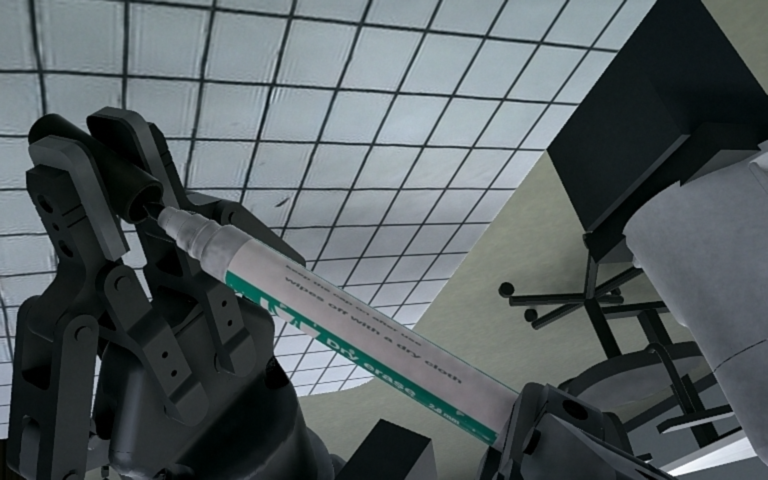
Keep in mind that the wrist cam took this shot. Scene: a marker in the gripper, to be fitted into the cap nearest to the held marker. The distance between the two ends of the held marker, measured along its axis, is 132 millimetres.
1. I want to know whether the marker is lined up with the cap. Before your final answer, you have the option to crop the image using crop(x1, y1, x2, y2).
crop(130, 140, 240, 250)
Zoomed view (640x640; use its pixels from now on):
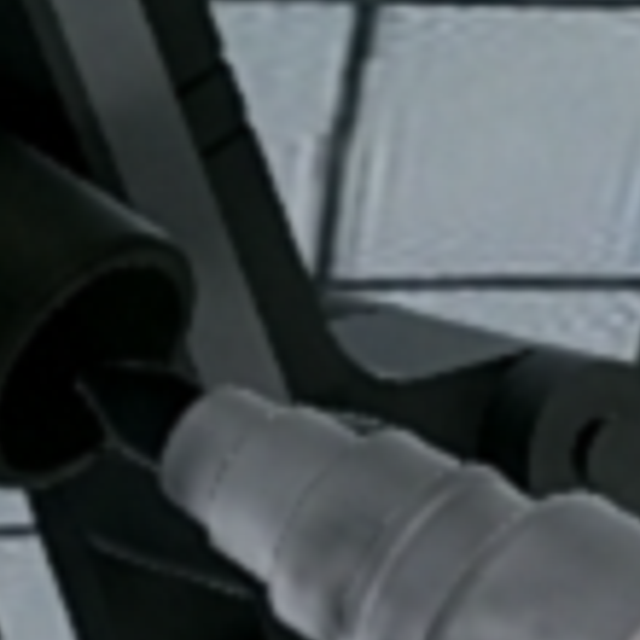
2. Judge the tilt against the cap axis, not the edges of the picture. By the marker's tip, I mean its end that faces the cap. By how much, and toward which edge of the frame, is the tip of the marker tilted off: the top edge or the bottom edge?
4° toward the bottom edge
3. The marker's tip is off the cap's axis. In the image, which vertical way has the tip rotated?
Down
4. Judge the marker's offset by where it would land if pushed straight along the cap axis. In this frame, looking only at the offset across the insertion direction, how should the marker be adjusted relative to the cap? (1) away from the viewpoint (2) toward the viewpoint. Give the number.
1
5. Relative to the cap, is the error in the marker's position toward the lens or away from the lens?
Toward the lens
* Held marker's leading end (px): (85, 371)
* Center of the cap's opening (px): (89, 368)
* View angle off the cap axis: 61°
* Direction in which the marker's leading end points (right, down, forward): [-0.85, -0.48, 0.22]
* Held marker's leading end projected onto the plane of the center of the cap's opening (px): (74, 363)
